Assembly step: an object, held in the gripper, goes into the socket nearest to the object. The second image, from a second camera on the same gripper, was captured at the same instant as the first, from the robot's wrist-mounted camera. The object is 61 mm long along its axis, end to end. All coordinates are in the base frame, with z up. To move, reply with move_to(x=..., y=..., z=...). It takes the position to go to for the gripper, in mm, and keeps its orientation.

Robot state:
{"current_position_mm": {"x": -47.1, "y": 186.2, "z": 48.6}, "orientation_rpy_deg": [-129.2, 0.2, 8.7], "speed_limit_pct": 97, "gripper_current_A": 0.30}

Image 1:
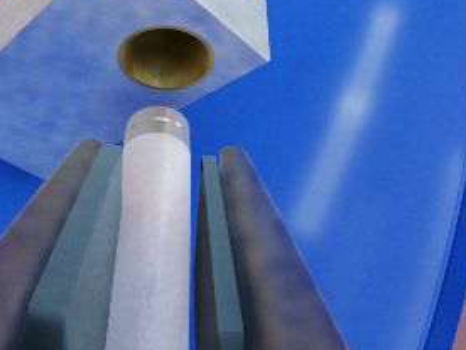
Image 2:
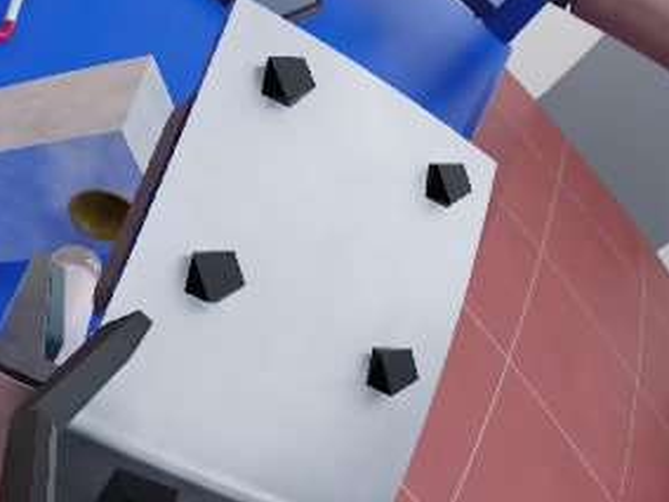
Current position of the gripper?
{"x": -47.1, "y": 186.2, "z": 48.6}

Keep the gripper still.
move_to(x=-47.1, y=186.2, z=48.6)
